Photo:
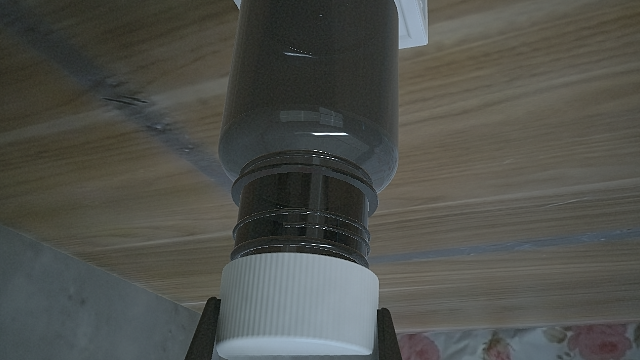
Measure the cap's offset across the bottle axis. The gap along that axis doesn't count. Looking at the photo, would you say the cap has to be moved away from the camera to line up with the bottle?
No
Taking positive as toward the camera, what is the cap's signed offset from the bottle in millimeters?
-2.1 mm
